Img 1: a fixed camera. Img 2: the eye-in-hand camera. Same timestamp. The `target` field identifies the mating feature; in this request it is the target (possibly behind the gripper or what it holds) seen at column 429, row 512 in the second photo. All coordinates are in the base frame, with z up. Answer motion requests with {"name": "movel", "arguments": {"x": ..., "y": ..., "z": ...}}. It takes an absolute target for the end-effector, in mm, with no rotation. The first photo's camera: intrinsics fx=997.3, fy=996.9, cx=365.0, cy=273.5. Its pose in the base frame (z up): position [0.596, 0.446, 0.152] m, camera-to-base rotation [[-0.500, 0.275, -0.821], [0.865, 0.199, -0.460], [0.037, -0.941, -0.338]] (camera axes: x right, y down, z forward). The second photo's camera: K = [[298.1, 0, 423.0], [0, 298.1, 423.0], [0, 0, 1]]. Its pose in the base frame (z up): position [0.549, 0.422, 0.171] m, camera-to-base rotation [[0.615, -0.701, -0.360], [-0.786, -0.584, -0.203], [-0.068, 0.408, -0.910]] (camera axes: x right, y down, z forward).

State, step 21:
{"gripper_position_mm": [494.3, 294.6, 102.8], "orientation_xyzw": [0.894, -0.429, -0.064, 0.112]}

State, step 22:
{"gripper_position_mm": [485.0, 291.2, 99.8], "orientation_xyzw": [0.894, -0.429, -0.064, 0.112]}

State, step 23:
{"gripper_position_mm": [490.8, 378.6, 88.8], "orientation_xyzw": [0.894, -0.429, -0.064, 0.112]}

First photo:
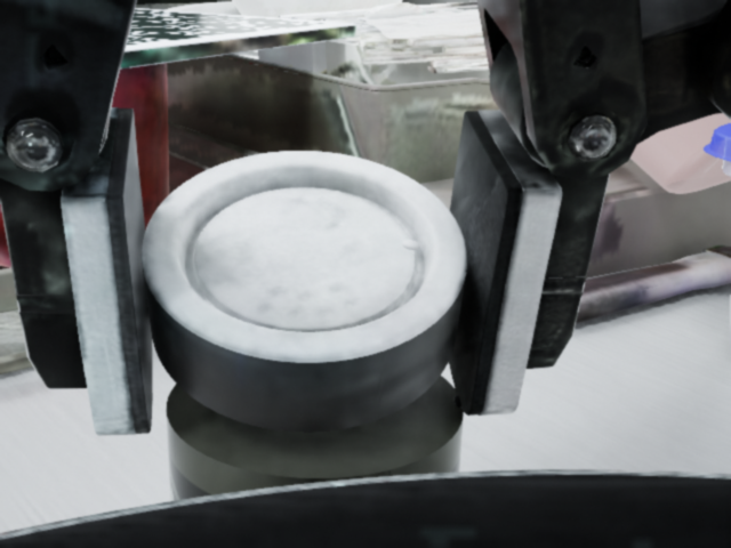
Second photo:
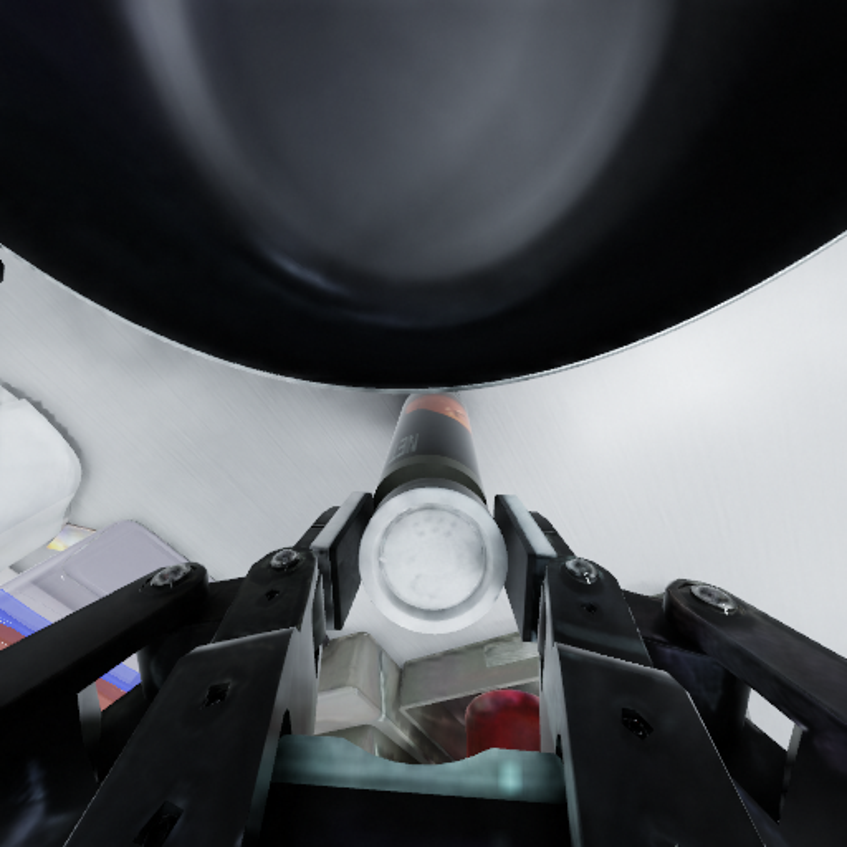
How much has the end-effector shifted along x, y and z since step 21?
[-3.5, 84.0, -14.0]
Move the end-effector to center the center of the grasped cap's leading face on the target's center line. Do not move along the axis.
{"name": "movel", "arguments": {"x": 490.5, "y": 380.4, "z": 88.8}}
